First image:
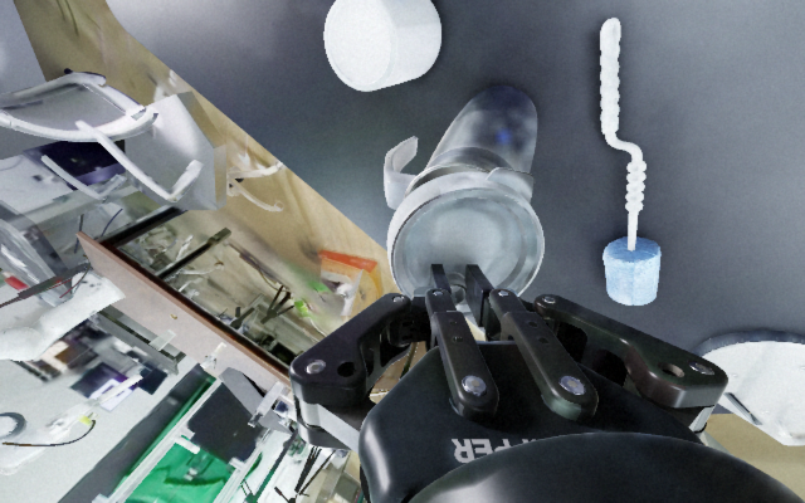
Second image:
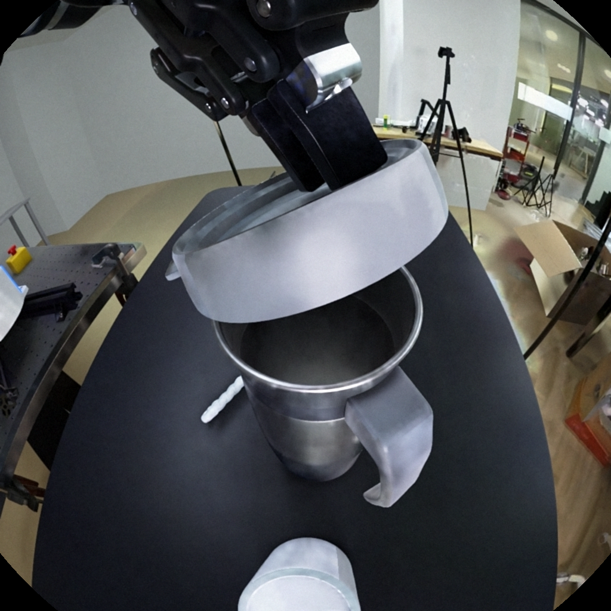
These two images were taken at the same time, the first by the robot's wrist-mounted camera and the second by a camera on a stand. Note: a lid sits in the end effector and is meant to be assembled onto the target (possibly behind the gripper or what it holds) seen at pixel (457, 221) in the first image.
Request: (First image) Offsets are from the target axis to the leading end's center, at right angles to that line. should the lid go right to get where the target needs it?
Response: no
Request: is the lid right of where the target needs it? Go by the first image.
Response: yes
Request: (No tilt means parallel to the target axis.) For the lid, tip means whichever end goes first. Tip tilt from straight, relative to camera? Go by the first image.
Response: 15° away from the camera.
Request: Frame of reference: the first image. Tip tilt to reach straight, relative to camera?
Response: 15° toward the camera.
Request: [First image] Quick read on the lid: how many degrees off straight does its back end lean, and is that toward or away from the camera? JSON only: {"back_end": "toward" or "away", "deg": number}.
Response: {"back_end": "toward", "deg": 15}
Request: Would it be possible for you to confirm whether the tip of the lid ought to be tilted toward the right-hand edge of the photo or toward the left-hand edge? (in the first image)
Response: It ought to be tilted toward the right-hand edge.
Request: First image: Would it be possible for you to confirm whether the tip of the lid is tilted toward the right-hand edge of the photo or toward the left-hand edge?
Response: It is tilted toward the left-hand edge.
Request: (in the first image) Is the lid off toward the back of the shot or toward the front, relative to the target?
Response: Toward the back
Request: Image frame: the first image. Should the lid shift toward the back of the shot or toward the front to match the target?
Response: Toward the front
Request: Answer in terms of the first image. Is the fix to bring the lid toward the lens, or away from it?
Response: Toward the lens, 2 mm.
